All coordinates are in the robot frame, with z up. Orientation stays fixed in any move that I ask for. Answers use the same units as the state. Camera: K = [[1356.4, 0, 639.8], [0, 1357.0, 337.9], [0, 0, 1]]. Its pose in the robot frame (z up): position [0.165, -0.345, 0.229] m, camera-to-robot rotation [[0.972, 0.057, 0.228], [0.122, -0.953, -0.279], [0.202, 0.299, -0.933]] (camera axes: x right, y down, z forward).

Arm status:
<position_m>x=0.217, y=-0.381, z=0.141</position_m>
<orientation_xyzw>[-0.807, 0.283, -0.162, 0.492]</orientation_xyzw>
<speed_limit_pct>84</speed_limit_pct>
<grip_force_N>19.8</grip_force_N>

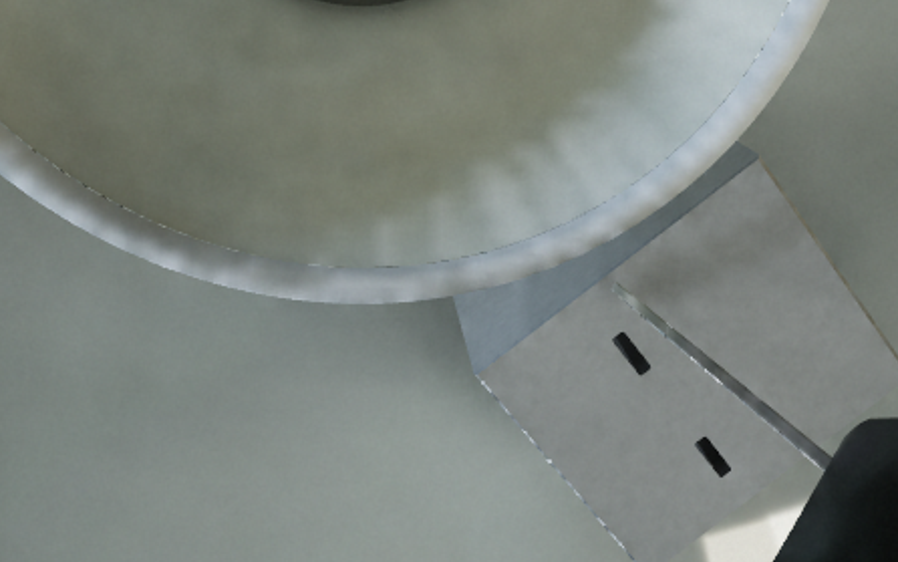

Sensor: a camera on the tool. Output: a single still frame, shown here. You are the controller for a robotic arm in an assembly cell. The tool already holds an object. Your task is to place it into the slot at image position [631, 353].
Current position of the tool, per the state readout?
x=0.217, y=-0.381, z=0.141
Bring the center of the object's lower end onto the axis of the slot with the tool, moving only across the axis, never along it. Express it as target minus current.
x=0.002, y=-0.009, z=0.000
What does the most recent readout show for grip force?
19.8 N
